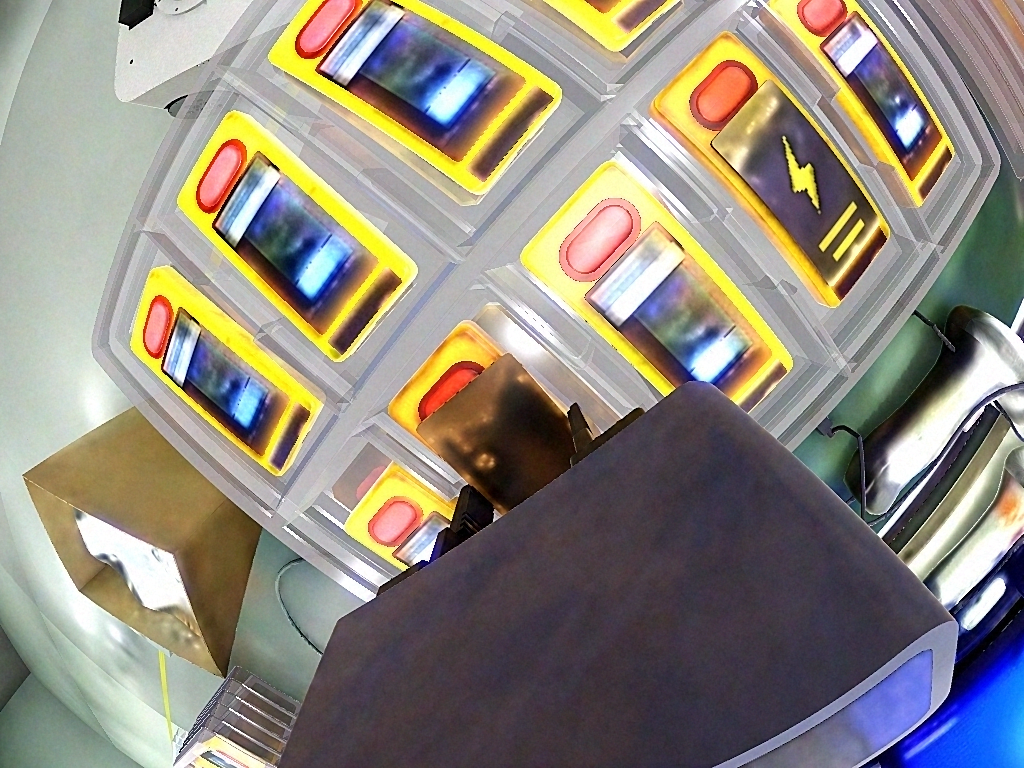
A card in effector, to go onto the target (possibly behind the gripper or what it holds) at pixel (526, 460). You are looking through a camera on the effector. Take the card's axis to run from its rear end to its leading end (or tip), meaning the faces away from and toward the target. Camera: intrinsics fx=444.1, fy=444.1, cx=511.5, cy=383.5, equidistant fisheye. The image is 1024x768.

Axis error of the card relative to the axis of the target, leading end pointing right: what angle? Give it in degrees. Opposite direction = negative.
-1

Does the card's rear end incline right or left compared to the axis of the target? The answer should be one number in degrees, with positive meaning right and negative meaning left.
+1

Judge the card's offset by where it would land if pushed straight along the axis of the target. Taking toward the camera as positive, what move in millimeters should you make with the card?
-4.5 mm

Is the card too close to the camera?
Yes.

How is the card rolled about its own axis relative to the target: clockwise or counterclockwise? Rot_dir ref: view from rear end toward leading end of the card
clockwise

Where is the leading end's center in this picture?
(526, 460)

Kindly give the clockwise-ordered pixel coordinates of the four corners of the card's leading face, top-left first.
(414, 427), (508, 349), (630, 488), (539, 547)

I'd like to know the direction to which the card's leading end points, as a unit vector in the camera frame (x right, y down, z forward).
[0.03, -0.34, 0.94]

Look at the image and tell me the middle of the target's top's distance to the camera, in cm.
20.8 cm

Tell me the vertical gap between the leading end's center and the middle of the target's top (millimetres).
8.6

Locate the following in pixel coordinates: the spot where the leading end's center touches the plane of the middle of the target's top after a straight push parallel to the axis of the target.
(526, 451)

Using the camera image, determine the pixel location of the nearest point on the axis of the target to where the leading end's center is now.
(526, 469)
